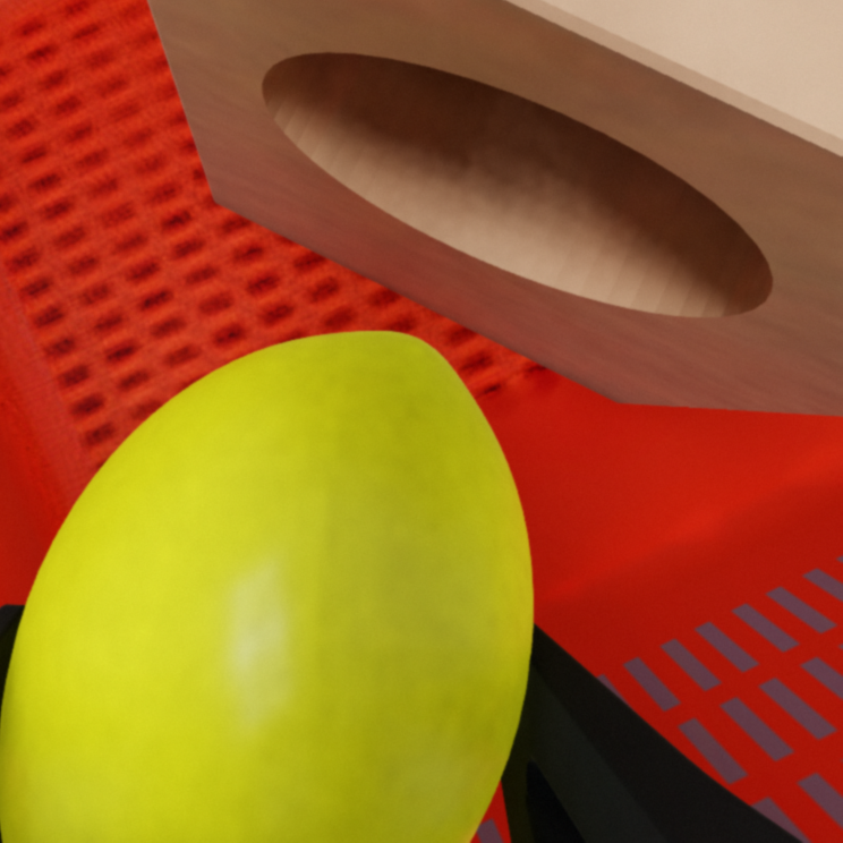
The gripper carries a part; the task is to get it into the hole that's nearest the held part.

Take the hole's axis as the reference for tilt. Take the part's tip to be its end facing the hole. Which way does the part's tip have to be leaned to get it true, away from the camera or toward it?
Away
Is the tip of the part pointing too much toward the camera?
Yes
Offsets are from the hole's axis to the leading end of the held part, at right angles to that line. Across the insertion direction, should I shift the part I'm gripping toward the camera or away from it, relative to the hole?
I should shift it toward the camera.
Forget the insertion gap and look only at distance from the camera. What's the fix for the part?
Move it toward the camera.
